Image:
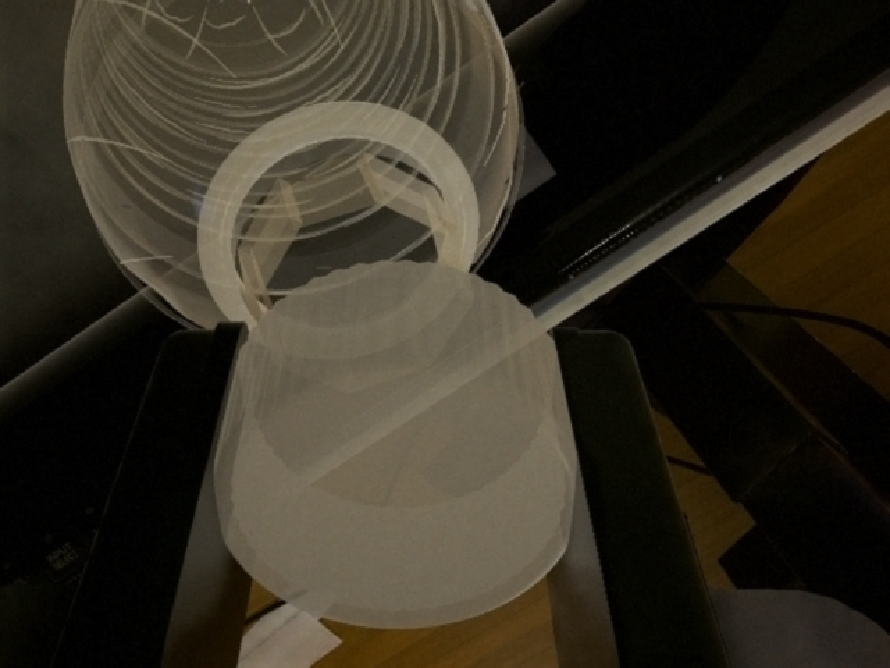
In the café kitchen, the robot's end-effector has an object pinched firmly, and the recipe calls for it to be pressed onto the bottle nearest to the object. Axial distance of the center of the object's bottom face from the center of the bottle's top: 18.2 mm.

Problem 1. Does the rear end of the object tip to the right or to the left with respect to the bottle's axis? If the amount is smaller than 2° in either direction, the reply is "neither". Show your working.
Leading end at (400, 402)
10 mm back along its center line: (399, 482)
If it were straight, that would be at (428, 477)
The difference has a component of 28.8 px to the left
At about 12.71 px/mm, that's 28.8 / 12.71 = 2.3 mm
Its rear end leans asin(2.3 / 10) = 13° that way, so its leading end points to the right
Answer: Left

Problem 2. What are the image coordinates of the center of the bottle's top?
(363, 297)

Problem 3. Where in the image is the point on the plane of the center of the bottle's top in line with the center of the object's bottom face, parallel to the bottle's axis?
(361, 298)
